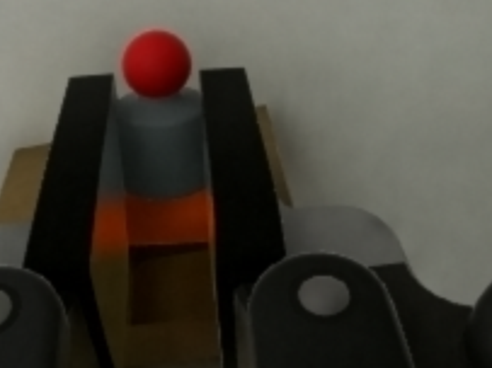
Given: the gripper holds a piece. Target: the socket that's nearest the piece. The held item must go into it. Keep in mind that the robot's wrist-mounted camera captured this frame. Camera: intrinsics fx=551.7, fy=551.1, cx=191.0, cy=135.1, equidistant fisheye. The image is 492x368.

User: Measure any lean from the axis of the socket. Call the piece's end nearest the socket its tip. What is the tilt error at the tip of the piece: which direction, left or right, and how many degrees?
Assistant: Left, 8°
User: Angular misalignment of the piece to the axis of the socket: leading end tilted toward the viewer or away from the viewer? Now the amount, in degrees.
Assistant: toward, 5°
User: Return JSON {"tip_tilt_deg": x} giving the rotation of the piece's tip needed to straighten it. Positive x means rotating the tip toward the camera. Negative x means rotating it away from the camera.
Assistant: {"tip_tilt_deg": -5}
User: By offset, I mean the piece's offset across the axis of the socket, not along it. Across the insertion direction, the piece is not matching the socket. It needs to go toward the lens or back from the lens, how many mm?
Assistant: Toward the lens, 5 mm.
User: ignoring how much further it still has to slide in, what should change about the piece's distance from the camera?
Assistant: make it closer
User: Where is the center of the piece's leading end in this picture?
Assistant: (170, 214)
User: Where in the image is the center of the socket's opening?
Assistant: (178, 258)
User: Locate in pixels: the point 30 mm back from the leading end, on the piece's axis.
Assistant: (153, 37)
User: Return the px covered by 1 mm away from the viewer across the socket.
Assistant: 4.4
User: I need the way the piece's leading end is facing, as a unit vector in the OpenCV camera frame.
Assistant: [0.06, 0.88, 0.47]
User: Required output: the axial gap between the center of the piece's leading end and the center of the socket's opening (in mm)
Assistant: 5 mm
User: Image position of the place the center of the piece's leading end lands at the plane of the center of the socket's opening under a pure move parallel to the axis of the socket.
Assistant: (176, 236)
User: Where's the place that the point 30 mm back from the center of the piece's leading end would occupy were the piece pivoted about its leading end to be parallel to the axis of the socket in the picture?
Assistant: (123, 50)
